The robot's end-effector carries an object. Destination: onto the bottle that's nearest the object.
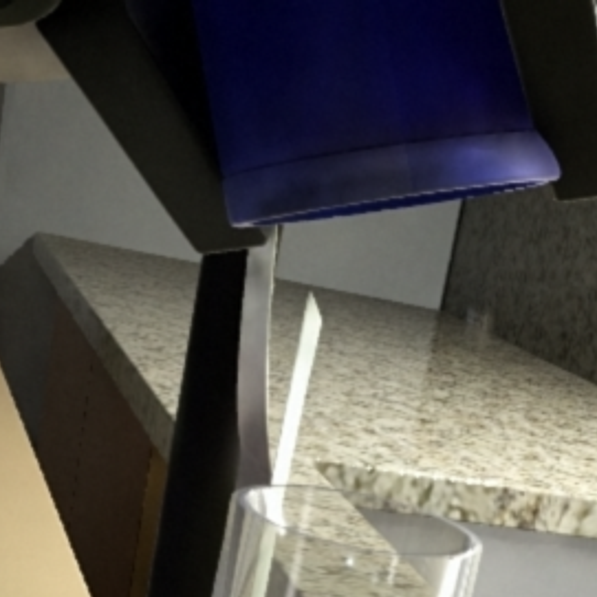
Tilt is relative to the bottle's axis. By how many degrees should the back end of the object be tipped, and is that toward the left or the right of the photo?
20.8°, toward the right.

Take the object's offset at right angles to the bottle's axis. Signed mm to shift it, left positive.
-2 mm

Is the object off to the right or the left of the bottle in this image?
The left

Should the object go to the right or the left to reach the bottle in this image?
The right

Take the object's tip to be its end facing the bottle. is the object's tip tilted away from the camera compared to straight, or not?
no

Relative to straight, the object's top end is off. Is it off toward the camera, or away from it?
away

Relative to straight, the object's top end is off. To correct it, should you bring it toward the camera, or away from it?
toward

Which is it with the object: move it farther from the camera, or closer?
Move it farther from the camera, 2 mm.

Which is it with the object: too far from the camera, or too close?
Too close to the camera, 2 mm.

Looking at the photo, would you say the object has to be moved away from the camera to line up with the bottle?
Yes
